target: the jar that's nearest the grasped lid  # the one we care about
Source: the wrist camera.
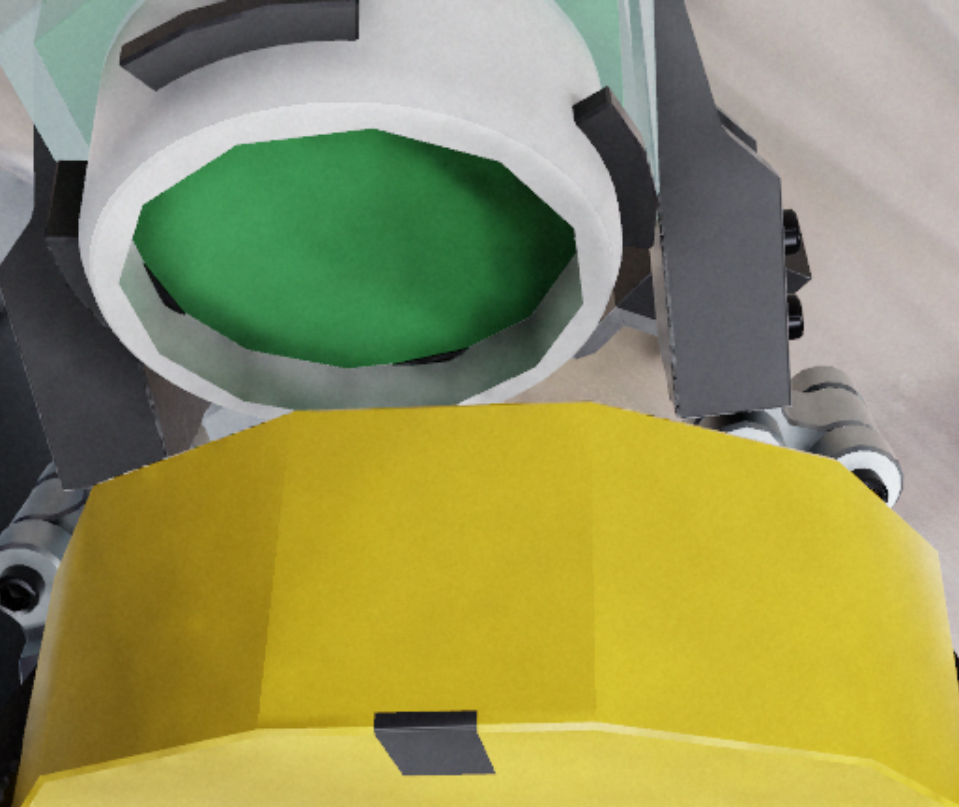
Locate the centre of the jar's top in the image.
(358, 293)
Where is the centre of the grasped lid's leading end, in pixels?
(500, 602)
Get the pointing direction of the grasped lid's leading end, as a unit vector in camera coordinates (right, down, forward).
[0.00, -0.87, 0.49]
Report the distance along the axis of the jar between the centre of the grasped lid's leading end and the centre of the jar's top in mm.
29.5 mm
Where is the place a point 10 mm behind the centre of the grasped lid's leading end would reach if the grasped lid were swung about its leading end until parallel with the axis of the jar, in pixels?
(508, 732)
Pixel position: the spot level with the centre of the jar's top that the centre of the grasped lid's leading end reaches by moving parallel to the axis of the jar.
(480, 290)
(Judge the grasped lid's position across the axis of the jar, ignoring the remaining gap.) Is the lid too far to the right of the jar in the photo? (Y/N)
Y
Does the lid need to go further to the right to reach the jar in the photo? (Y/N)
N
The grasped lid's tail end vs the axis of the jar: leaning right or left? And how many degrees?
Left, 4.3 degrees
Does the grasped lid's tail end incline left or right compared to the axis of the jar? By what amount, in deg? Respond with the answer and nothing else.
Left, 4.3 degrees
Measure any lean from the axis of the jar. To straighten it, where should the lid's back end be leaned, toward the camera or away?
It should be leaned toward the camera.
